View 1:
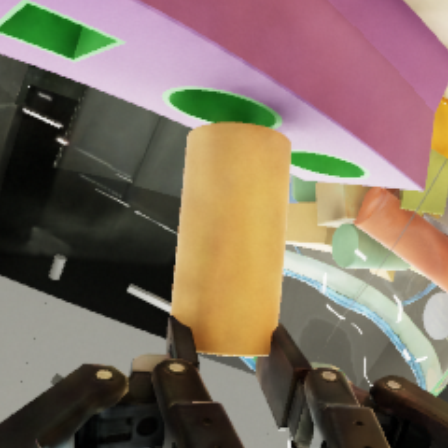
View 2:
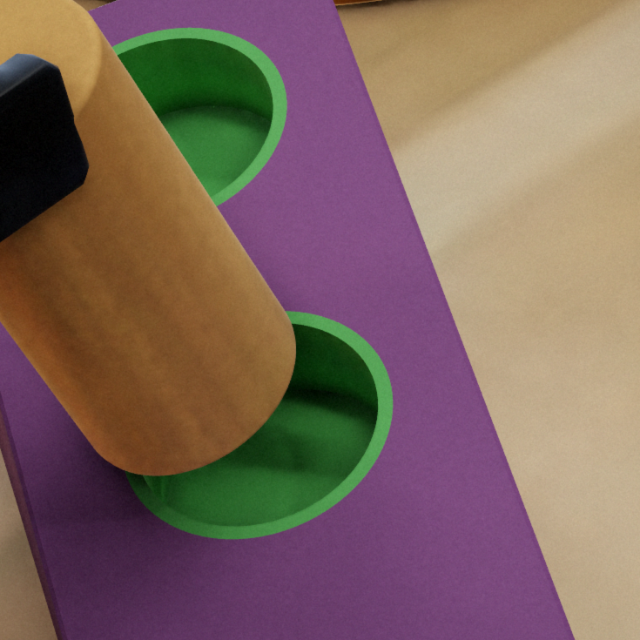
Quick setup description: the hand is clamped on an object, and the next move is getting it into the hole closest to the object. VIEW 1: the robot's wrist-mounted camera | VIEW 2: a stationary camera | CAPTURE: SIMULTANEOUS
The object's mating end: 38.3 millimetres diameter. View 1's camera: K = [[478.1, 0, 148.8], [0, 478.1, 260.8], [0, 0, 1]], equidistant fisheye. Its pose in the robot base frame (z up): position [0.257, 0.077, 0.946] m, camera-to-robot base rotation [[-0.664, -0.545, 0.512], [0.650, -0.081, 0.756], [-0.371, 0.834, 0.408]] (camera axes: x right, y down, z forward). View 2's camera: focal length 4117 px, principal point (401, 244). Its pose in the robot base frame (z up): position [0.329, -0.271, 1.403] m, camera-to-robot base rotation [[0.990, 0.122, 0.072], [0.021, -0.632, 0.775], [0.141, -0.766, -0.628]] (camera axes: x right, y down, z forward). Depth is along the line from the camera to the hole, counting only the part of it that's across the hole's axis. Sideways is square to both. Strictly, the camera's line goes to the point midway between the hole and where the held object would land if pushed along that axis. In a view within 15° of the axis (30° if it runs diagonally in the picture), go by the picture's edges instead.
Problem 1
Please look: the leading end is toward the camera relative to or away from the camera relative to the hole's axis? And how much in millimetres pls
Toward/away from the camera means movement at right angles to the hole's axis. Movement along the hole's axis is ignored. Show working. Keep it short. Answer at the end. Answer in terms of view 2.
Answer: View 2: leading end at (190, 381), hole at (256, 422)
View 1: leading end at (239, 138), hole at (222, 110)
Let g be the gap along the axis, d the offset away from view 2's camera, and s the offset to the right in view 2
s ≈ -7.0 mm
In view 2 it looks 10.3 mm out along the axis: 0.64 g + 0.76 d + 0.01 s = 10.3
In view 1 it looks 8.7 mm out along the axis: 0.96 g + 0.17 d + 0.23 s = 8.7
Solving: g = 9.8 mm, d = 5.4 mm
Answer: Away, 5.4 mm
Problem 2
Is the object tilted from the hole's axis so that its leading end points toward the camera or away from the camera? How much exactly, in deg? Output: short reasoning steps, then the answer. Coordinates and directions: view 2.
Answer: If it were straight, the object would be seen about 41° from end-on
It's seen about 46° from end-on
Its tail end leans 46 - 41 = 5° away from the camera, so its leading end points toward the camera
Answer: Toward, 5 degrees
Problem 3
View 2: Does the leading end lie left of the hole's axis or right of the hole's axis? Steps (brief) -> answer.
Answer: Leading end at (190, 381), hole at (256, 422)
Gap along the axis ≈ 9.8 mm
Pushed straight in, it lands at (207, 417)
Its miss has a component of 43.1 px left
Scale that way ≈ 6.16 px/mm
Offset = 43.1 / 6.16 = 7.0 mm
Answer: Left
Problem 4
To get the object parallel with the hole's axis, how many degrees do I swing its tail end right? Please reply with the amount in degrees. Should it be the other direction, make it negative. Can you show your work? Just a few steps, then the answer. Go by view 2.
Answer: Leading end at (190, 381)
30 mm back along its center line: (111, 269)
If it were straight, that would be at (139, 265)
The difference has a component of 26.8 px left
At about 6.43 px/mm, that's 26.8 / 6.43 = 4.2 mm
Its tail end leans asin(4.2 / 30) = 8° that way, so its leading end points right
Answer: +8
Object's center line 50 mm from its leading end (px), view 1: (229, 276)
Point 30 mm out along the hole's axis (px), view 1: (205, 187)
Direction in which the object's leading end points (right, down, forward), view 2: [0.38, 0.61, 0.70]
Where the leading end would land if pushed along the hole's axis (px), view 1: (244, 113)
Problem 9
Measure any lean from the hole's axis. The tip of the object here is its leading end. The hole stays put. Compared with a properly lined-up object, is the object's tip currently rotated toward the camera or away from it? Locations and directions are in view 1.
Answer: The tip is rotated 4° away from the camera.
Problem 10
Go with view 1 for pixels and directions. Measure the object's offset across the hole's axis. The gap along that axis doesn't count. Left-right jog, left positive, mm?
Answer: 8.5 mm
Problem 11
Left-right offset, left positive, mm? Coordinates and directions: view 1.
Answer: -8.5 mm
